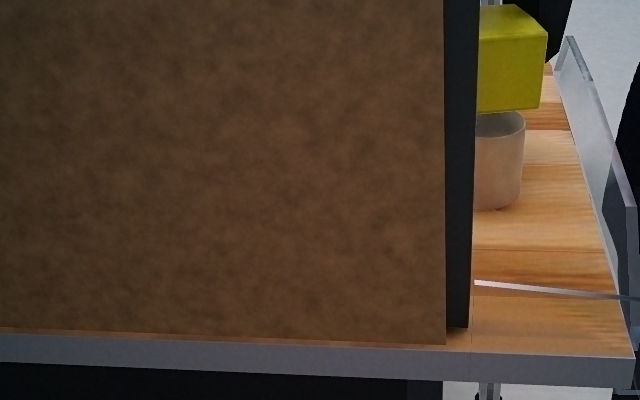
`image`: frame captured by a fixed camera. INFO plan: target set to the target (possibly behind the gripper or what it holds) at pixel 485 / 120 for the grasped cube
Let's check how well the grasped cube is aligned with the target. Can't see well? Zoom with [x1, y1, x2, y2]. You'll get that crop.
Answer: [370, 0, 550, 180]
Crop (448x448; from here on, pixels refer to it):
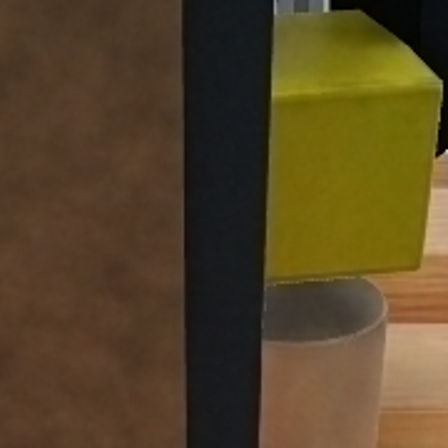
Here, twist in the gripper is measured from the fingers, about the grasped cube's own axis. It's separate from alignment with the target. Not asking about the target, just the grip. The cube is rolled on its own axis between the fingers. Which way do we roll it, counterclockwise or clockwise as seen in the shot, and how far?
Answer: Counterclockwise, 8°
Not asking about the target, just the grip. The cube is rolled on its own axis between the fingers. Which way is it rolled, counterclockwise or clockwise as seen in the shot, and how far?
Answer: Clockwise, 8°
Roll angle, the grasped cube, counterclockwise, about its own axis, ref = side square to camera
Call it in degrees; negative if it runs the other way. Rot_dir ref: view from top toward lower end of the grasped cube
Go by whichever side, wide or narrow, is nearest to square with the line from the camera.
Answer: +19
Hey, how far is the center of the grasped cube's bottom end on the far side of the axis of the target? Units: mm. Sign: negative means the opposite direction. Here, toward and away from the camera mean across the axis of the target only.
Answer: 0.0
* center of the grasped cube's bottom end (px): (291, 238)
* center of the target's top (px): (287, 298)
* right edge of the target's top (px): (389, 303)
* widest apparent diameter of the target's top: 198 px
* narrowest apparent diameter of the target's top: 85 px
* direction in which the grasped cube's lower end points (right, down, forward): [0.03, 0.85, 0.53]
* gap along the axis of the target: 9.6 mm
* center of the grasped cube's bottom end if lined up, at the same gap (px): (291, 238)
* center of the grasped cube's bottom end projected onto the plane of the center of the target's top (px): (287, 298)
